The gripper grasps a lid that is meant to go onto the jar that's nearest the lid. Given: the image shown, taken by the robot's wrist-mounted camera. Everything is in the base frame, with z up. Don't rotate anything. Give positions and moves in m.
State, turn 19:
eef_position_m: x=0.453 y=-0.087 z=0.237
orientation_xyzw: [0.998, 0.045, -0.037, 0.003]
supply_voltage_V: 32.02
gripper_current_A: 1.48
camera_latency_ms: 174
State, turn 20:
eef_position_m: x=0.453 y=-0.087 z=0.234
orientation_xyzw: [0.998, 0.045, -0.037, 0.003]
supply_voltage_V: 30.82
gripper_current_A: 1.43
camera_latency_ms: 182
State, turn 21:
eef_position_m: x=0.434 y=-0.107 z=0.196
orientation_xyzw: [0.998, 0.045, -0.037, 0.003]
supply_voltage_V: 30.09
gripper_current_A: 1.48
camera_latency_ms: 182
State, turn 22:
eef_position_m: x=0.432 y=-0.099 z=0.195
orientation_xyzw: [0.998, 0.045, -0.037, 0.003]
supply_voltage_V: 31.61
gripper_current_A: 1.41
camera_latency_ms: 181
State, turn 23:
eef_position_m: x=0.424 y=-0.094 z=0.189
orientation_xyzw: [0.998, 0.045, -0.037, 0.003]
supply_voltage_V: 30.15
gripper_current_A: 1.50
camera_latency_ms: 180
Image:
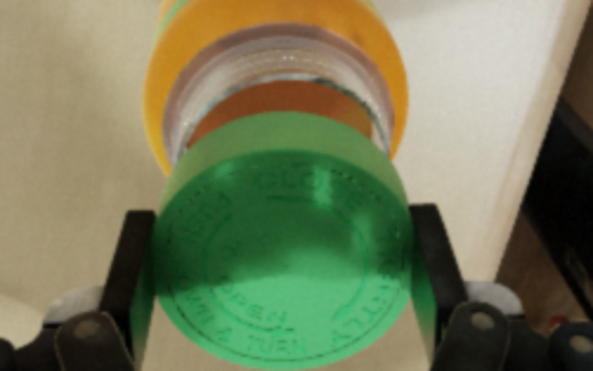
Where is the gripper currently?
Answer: x=0.424 y=-0.094 z=0.189

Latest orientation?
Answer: [0.998, 0.045, -0.037, 0.003]

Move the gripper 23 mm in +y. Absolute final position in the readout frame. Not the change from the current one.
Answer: x=0.424 y=-0.071 z=0.189
